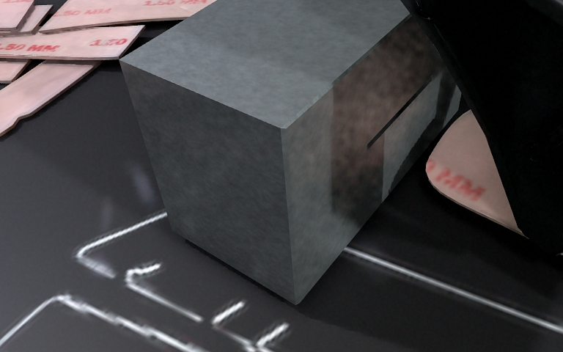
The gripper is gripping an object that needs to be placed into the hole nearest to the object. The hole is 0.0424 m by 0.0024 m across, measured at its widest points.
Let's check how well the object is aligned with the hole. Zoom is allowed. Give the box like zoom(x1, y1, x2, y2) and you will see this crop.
zoom(300, 10, 530, 240)
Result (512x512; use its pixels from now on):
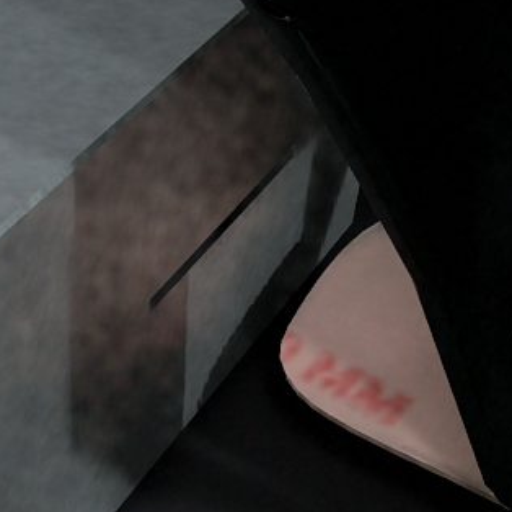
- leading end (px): [312, 290]
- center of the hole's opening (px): [226, 223]
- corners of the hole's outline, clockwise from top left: [295, 143], [293, 157], [148, 314], [149, 300]
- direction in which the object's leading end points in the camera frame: [-0.77, -0.36, 0.53]
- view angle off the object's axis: 72°
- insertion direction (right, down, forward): [-0.80, -0.38, 0.47]
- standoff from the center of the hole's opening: 0.89 cm
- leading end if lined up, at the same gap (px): [285, 244]
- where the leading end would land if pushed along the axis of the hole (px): [259, 270]
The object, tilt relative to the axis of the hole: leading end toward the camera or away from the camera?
away
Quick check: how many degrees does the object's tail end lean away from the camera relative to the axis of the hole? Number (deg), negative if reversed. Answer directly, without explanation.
-4
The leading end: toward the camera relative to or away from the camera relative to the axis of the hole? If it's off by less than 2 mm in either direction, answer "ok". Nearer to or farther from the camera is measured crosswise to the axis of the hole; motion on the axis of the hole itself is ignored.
away
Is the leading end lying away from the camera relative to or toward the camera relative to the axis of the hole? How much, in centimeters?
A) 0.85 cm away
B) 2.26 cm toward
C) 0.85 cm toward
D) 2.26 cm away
D
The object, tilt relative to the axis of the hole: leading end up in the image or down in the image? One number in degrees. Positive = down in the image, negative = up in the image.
1
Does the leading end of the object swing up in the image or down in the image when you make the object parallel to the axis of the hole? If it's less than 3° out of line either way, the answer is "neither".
neither
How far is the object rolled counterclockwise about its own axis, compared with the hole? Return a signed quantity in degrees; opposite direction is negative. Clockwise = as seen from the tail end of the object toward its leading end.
14
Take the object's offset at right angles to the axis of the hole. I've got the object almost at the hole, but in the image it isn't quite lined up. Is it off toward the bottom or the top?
bottom
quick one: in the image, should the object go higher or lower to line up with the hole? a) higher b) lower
a
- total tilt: 4°
